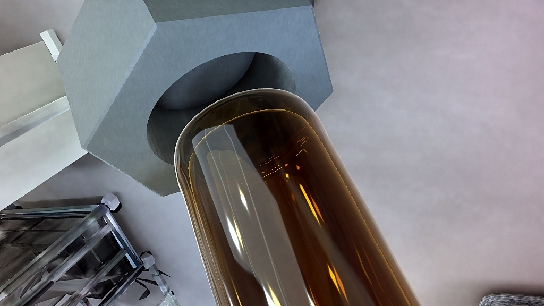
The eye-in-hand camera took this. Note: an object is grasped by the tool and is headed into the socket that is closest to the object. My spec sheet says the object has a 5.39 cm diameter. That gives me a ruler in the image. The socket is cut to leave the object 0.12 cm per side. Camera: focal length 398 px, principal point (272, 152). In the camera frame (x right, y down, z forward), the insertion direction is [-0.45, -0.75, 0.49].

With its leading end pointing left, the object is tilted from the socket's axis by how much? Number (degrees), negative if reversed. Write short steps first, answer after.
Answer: Leading end at (242, 133)
50 mm back along its center line: (296, 259)
If it were straight, that would be at (310, 252)
The difference has a component of 16.1 px left
At about 3.3 px/mm, that's 16.1 / 3.3 = 4.9 mm
Its back end leans asin(4.9 / 50) = 6° that way, so its leading end points right
So: -6

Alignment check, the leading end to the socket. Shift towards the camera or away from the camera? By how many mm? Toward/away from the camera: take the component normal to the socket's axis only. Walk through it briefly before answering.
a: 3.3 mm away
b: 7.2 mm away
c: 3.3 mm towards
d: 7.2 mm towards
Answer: Leading end at (242, 133), socket at (226, 116)
Gap along the axis ≈ 5.0 mm
Pushed straight in, it lands at (237, 124)
Its miss has a component of 11.8 px away from the camera
Scale that way ≈ 1.64 px/mm
Offset = 11.8 / 1.64 = 7.2 mm
So: d

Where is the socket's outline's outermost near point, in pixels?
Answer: (196, 66)

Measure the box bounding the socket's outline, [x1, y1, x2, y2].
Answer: [146, 52, 295, 167]

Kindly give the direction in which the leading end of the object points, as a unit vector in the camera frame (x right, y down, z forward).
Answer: [-0.36, -0.79, 0.50]

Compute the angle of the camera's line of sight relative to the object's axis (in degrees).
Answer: 56°
